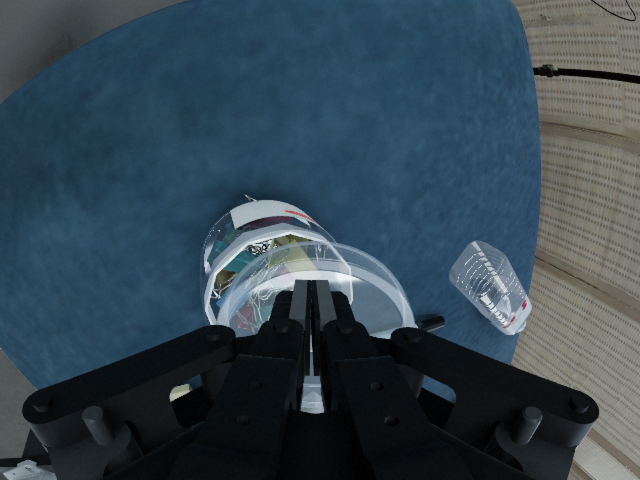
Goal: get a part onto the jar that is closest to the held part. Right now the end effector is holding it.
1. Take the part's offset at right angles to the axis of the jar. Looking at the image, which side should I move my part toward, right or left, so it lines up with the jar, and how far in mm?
Left, 10 mm

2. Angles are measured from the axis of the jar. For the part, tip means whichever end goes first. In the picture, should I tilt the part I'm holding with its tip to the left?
Yes

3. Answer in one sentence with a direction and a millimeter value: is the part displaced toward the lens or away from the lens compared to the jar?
It is displaced 5 mm away from the lens.

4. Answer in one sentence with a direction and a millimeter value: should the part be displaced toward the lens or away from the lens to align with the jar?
It should be displaced 5 mm toward the lens.

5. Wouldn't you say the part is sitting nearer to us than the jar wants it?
No

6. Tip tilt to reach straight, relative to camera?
8° toward the camera.
